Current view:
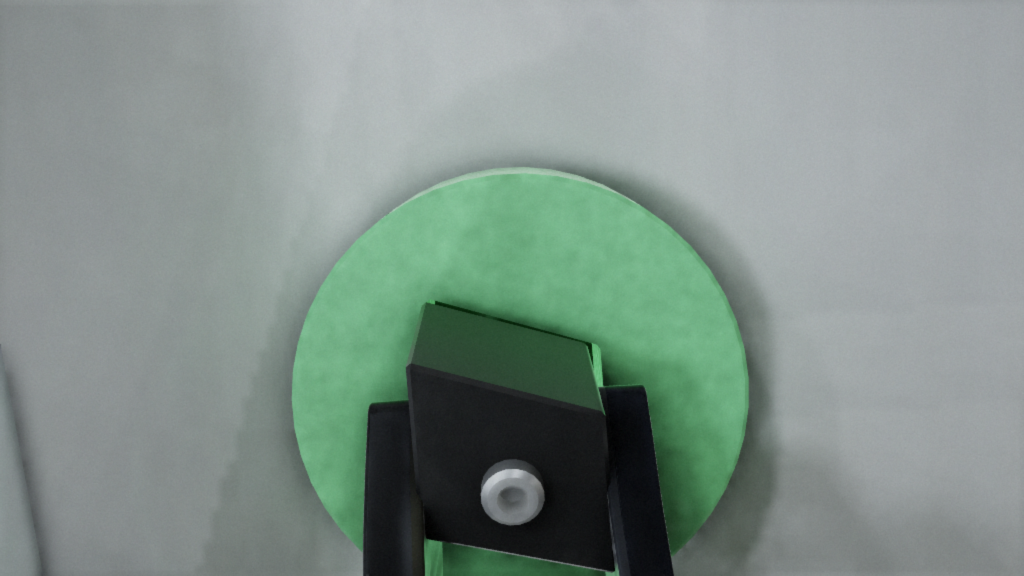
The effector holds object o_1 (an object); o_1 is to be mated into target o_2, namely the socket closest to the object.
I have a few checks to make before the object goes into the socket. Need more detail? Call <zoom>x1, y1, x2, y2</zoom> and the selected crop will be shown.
<zoom>280, 126, 730, 576</zoom>
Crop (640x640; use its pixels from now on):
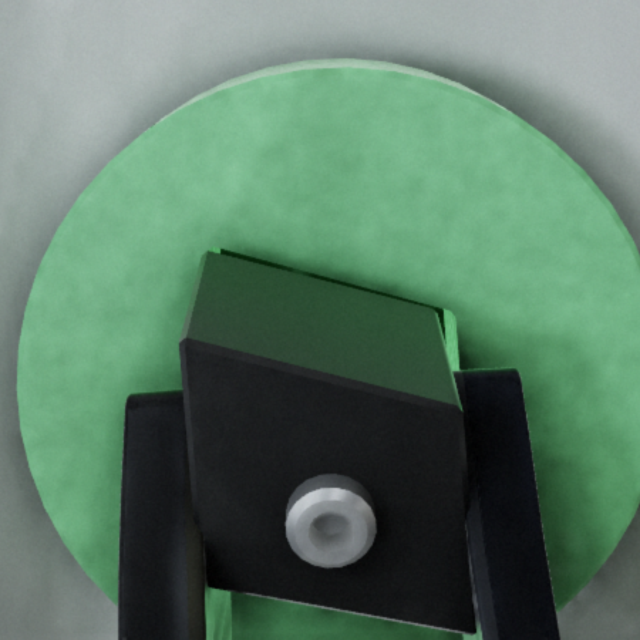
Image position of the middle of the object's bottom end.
(331, 380)
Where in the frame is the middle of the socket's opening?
(342, 395)
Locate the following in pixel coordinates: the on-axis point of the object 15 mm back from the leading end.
(333, 444)
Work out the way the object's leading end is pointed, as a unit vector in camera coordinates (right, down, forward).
[-0.01, -0.30, 0.95]
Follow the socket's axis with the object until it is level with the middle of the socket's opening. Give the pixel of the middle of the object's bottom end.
(331, 373)
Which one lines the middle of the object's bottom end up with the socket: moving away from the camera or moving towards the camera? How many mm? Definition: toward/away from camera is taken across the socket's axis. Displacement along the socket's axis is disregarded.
2.6 mm away
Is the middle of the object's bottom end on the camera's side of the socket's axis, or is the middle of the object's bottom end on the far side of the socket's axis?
Camera's side
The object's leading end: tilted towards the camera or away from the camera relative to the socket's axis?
Towards
